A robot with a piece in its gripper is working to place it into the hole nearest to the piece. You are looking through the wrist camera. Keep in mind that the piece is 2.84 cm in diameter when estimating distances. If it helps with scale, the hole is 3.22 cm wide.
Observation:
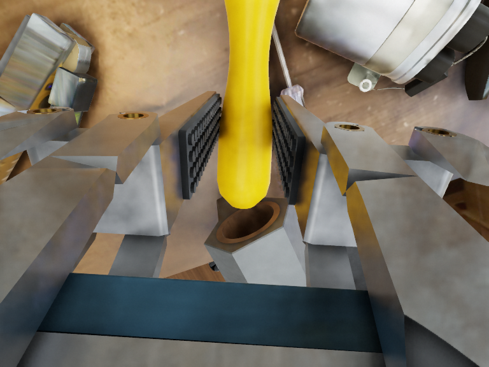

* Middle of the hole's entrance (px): (247, 220)
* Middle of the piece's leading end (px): (242, 203)
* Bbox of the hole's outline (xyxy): [221, 204, 273, 238]
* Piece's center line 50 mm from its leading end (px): (245, 110)
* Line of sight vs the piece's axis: 64.8°
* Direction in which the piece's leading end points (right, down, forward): [-0.03, 0.93, 0.36]
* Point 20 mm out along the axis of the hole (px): (232, 190)
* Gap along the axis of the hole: 10.6 mm
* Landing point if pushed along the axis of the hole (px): (250, 218)
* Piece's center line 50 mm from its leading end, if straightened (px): (200, 119)
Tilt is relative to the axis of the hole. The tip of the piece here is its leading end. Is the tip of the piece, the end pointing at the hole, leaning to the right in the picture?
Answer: No
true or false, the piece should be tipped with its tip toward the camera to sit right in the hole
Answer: true
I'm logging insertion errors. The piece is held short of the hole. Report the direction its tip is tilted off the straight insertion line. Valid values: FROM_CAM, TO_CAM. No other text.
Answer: FROM_CAM
